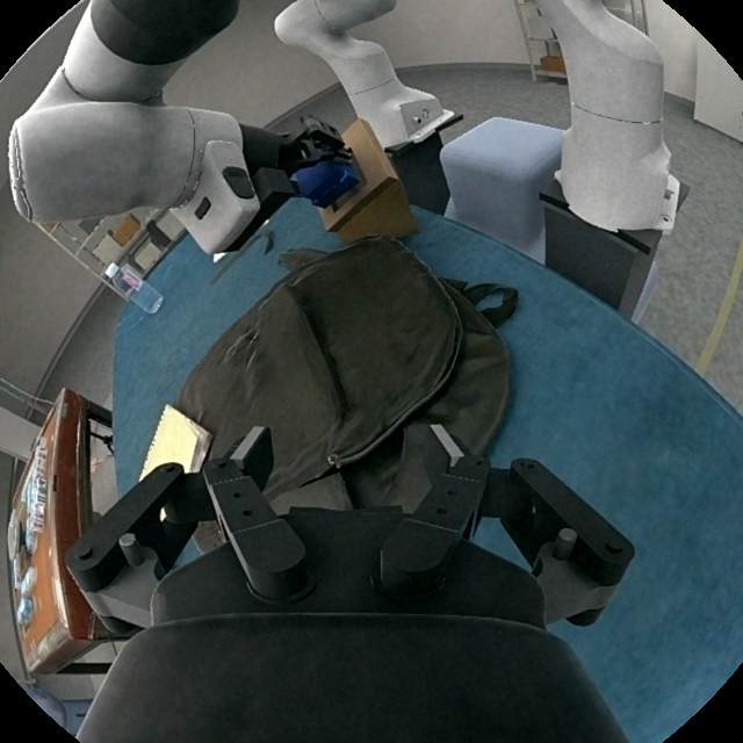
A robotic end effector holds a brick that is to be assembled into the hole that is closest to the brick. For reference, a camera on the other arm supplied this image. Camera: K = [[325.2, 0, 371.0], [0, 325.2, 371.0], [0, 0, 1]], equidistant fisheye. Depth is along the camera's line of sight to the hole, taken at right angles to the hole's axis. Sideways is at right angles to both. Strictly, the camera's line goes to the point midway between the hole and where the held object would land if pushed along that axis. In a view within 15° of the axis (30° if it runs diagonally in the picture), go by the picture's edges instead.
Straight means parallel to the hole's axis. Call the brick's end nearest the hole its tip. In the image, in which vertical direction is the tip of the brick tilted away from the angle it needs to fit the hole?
Down
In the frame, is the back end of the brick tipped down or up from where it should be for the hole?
up
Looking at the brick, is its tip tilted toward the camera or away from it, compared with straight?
away
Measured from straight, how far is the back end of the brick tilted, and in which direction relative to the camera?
4°, toward the camera
